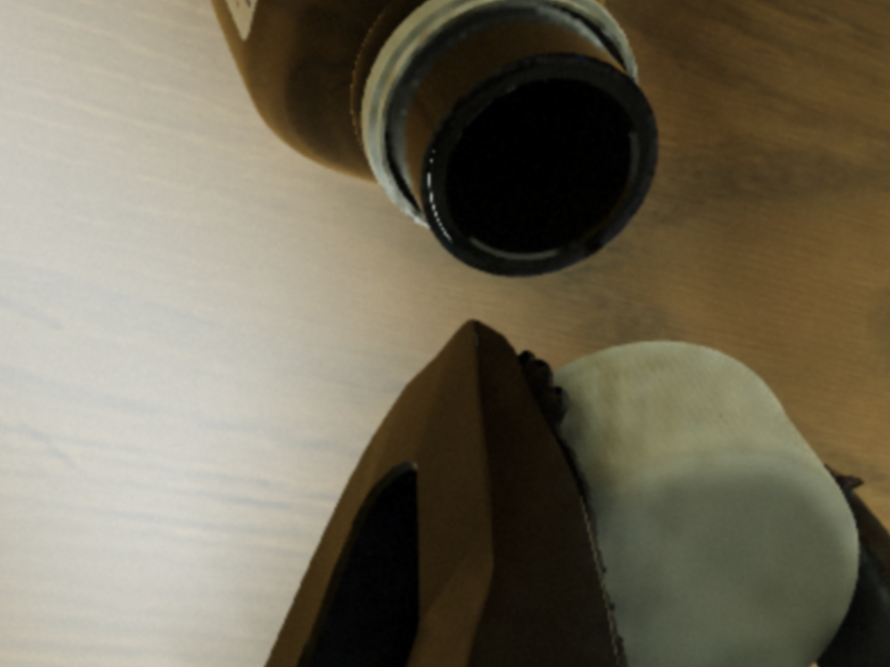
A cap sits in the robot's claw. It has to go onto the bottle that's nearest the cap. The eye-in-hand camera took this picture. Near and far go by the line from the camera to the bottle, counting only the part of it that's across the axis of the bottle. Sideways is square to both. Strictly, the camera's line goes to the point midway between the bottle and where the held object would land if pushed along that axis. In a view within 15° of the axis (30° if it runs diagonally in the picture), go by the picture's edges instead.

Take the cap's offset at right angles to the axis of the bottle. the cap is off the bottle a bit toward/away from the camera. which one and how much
away, 12 mm
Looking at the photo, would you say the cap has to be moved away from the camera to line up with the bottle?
No
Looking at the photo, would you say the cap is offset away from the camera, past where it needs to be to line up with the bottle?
Yes
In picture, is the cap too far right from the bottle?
No
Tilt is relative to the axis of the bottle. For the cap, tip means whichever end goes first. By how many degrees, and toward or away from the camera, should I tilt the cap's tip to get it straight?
8 degrees, toward the camera.
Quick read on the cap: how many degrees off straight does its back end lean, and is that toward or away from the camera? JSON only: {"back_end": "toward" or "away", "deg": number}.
{"back_end": "toward", "deg": 8}
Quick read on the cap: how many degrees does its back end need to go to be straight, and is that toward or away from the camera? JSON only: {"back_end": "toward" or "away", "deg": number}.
{"back_end": "away", "deg": 8}
